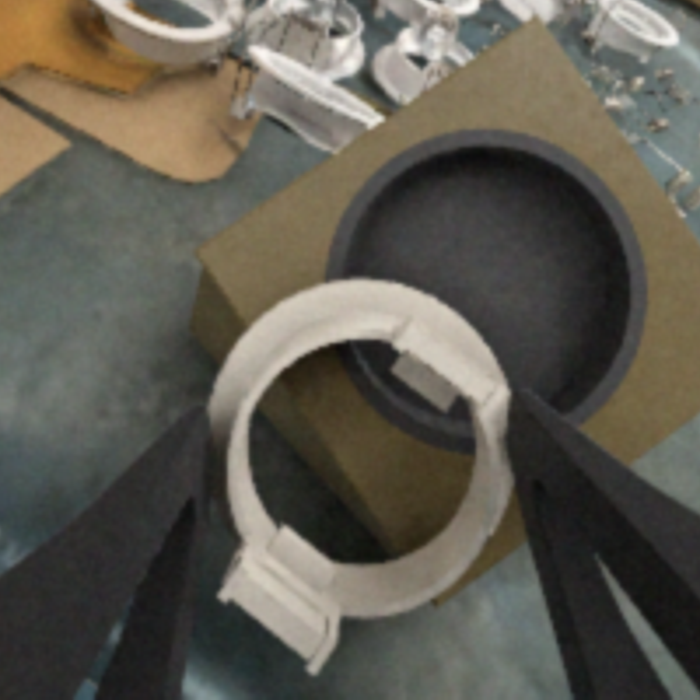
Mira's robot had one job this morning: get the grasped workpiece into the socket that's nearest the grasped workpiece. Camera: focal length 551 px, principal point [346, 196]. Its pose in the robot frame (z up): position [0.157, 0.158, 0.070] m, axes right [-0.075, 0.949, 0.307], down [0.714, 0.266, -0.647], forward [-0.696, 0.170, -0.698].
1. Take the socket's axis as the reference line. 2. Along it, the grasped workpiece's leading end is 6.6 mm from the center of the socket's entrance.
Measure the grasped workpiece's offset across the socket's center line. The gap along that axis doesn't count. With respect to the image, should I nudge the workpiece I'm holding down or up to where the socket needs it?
up
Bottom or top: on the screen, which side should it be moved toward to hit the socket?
top
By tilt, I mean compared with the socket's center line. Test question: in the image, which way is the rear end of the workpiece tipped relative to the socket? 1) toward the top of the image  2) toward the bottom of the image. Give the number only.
1
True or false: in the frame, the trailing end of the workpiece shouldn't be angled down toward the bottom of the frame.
False
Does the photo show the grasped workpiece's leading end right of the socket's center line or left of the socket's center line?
Left
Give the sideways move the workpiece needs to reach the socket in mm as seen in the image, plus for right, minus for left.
+27.5 mm
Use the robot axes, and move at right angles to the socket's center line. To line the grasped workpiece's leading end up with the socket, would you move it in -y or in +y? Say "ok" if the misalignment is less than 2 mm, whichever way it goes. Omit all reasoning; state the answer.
+y
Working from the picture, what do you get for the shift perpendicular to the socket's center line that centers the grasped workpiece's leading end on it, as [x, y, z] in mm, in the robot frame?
[-23.4, 19.0, 25.2]
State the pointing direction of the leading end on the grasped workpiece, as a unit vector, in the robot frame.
[-0.60, 0.20, -0.78]
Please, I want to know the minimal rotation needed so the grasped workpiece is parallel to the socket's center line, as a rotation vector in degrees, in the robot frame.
[-1, 4, 2]
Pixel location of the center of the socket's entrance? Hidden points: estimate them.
[486, 289]
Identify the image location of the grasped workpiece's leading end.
[360, 435]
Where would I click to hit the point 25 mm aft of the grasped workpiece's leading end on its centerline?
[365, 484]
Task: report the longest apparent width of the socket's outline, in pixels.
294 px
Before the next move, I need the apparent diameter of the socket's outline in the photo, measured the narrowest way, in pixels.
287 px
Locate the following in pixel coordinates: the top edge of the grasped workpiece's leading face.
[360, 278]
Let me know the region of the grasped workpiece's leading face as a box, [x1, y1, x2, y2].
[206, 279, 515, 603]
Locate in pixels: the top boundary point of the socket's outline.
[485, 144]
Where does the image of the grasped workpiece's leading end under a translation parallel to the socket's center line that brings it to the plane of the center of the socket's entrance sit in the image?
[359, 423]
